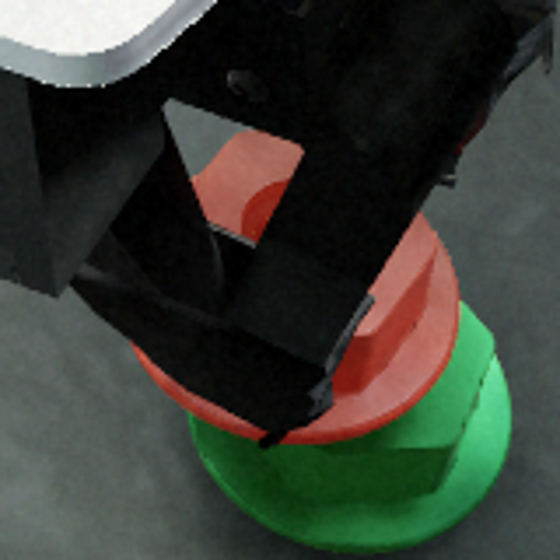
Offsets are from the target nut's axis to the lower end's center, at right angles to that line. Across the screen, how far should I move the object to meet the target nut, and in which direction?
9 mm to the right
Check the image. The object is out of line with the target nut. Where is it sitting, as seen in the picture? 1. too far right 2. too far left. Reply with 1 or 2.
2
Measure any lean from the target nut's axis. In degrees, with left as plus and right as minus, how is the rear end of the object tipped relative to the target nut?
+3°
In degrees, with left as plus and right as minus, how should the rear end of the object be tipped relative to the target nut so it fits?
-3°
